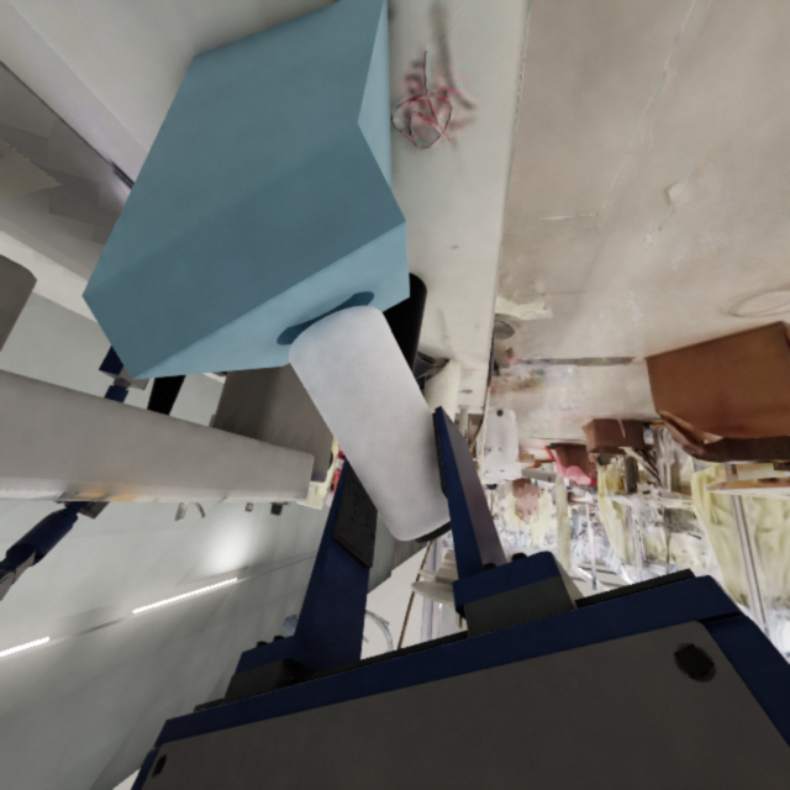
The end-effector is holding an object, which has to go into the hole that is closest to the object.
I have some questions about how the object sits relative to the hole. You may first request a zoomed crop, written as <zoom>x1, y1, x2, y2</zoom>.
<zoom>170, 260, 530, 620</zoom>
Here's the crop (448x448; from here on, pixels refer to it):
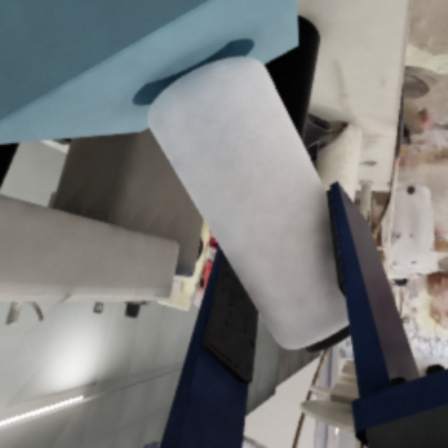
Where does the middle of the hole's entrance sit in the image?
(195, 74)
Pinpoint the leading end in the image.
(204, 91)
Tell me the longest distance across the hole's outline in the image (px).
136
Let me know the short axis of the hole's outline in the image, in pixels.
30
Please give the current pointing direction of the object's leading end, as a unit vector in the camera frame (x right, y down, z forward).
[-0.48, -0.87, 0.13]
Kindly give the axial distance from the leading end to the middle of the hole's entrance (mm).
8
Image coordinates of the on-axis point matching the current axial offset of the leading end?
(204, 91)
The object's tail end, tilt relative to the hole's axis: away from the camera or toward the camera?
Toward
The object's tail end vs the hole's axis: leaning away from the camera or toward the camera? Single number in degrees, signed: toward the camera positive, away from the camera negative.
13
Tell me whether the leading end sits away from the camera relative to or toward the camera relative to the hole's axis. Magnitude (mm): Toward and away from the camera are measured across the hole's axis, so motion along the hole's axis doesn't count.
Unclear from this view: somewhere between 5 mm toward and 8 mm away. A closer look or another angle would help.
